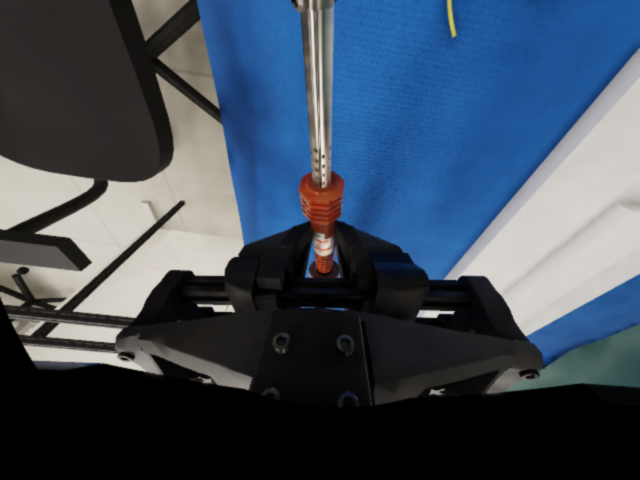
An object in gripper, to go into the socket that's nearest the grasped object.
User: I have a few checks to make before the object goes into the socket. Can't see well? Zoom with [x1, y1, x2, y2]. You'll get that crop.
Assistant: [270, 190, 370, 290]
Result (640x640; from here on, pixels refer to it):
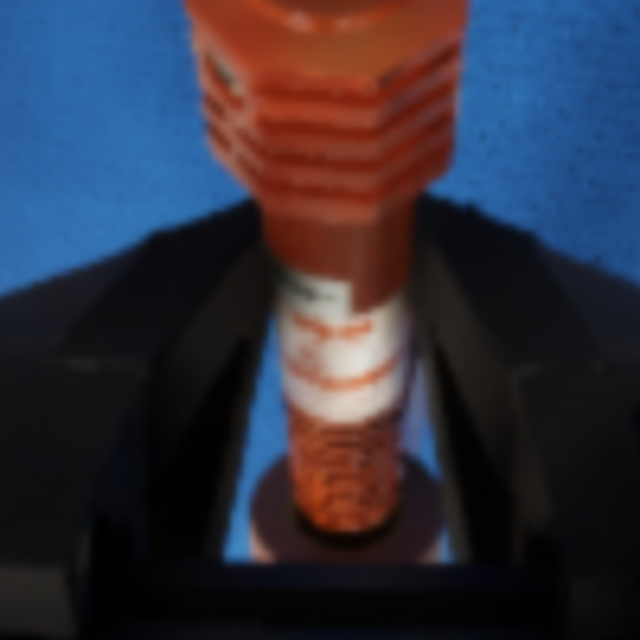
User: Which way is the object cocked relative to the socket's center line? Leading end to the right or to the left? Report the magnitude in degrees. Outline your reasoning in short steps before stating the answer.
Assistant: Leading end at [347, 484]
50 mm back along its center line: [341, 322]
If it were straight, that would be at [345, 237]
The difference has a component of 3.9 px to the left
At about 7.57 px/mm, that's 3.9 / 7.57 = 0.5 mm
Its tail end leans asin(0.5 / 50) = 1° that way, so its leading end points to the right
Final answer: Right, 1°
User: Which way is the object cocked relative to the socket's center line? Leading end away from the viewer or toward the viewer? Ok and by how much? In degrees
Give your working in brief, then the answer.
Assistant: Leading end at [347, 484]
50 mm back along its center line: [341, 322]
If it were straight, that would be at [345, 237]
The difference has a component of 71.1 px toward the viewer
At about 4.77 px/mm, that's 71.1 / 4.77 = 14.9 mm
Its tail end leans asin(14.9 / 50) = 17° that way, so its leading end points away from the viewer
Final answer: Away, 17°
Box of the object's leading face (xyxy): [294, 437, 399, 534]
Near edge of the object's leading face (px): [347, 534]
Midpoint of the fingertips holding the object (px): [343, 203]
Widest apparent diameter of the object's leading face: 105 px
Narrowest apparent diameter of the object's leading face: 96 px
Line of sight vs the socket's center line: 41°
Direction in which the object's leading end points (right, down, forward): [0.03, 0.53, 0.85]
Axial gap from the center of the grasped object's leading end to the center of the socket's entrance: 4.3 mm
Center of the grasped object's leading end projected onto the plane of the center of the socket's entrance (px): [347, 502]
